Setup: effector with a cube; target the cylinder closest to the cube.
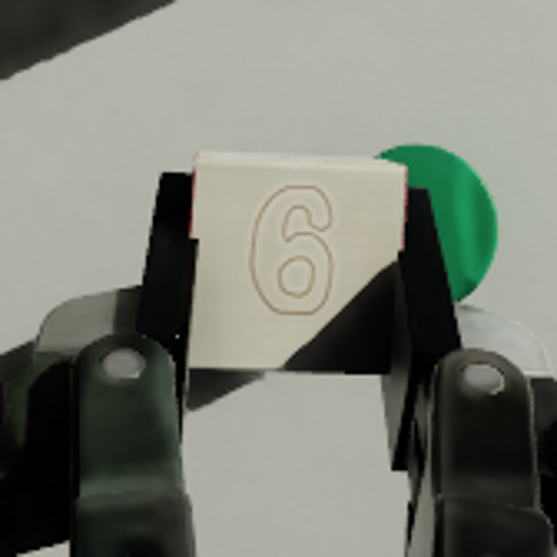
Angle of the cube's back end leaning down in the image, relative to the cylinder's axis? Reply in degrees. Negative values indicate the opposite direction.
8
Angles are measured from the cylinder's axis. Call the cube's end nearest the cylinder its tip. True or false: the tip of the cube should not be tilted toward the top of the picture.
True
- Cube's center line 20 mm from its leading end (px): (291, 258)
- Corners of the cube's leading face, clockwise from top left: (195, 149), (377, 157), (370, 335), (185, 330)
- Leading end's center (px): (283, 242)
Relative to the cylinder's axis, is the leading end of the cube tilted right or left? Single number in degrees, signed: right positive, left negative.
-3
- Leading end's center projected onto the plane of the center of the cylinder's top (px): (283, 243)
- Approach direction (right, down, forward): [-0.04, 0.23, 0.97]
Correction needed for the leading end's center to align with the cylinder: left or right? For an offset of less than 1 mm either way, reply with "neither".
Right
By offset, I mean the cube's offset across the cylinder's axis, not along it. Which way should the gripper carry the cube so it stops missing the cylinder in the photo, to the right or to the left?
It should carry it to the right.
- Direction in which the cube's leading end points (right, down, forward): [-0.10, 0.09, 0.99]
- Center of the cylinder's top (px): (417, 227)
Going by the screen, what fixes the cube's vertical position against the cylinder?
Bring it higher
